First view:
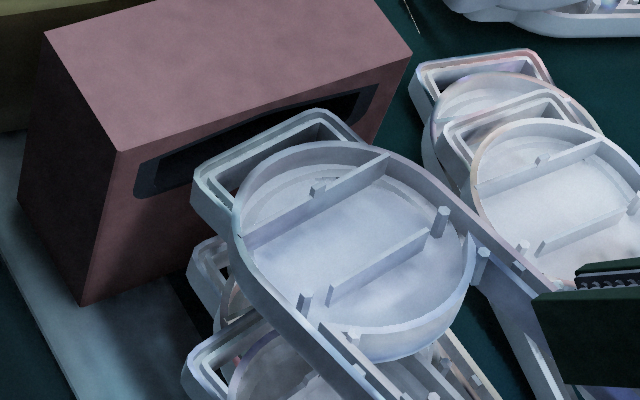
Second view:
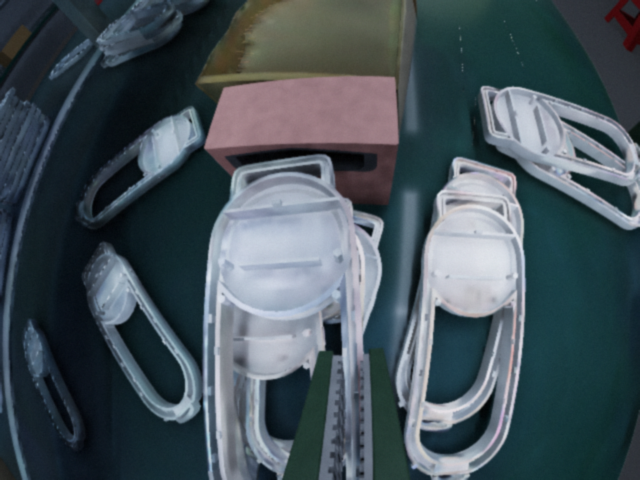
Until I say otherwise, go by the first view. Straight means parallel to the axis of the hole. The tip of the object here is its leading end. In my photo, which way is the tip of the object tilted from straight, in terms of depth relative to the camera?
Away from the camera
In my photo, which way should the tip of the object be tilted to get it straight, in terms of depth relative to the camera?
Toward the camera
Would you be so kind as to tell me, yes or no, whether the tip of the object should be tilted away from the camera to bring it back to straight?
No
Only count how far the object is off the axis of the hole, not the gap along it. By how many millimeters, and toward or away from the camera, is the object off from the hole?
6.2 mm toward the camera.
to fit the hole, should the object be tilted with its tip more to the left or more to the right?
right
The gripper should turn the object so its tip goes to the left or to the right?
So the tip goes to the right.
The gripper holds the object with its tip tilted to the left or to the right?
The tip is tilted to the left.
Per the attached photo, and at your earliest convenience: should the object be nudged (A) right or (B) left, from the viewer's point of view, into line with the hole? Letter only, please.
A
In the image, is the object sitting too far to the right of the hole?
No
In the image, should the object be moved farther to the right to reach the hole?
Yes
